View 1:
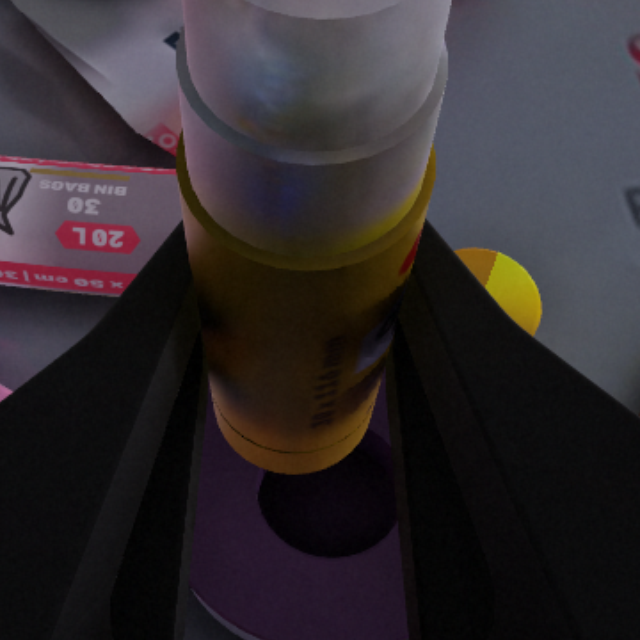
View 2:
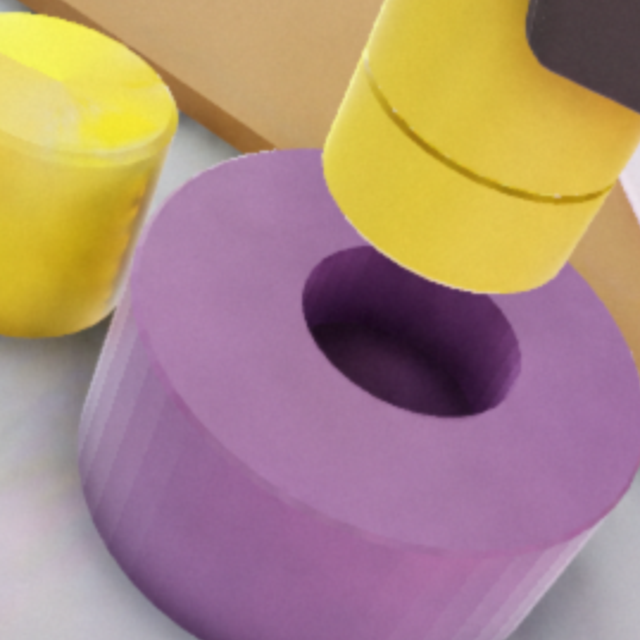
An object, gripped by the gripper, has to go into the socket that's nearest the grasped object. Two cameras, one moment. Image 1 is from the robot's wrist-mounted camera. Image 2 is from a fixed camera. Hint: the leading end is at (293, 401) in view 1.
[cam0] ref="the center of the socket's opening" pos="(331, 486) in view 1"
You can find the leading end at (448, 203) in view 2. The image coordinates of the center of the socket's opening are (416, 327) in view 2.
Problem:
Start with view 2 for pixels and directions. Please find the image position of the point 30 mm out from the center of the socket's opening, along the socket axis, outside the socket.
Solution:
(526, 129)

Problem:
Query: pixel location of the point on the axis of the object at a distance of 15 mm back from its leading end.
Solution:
(511, 81)

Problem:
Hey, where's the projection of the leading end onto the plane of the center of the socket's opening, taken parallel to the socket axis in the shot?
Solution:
(359, 369)

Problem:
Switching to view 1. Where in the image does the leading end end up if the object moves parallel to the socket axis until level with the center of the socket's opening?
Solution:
(289, 444)

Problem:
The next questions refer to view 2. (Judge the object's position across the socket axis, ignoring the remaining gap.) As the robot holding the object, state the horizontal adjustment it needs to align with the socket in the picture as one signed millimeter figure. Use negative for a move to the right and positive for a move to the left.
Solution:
-3.3 mm

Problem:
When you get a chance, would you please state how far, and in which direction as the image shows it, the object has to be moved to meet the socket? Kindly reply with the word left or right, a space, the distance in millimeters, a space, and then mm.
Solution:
right 3.3 mm

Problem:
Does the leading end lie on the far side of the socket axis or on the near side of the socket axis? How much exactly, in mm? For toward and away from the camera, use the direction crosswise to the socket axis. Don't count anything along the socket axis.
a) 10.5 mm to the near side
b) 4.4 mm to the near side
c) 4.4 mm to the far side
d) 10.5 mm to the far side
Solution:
a

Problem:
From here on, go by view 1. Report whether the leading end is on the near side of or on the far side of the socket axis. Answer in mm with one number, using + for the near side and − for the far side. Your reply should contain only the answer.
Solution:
-6.8

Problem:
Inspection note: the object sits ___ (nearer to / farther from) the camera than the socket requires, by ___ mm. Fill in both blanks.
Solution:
Farther from, 6.8 mm

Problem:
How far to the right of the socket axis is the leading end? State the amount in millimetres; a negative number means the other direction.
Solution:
-8.7

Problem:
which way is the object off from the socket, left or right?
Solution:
left
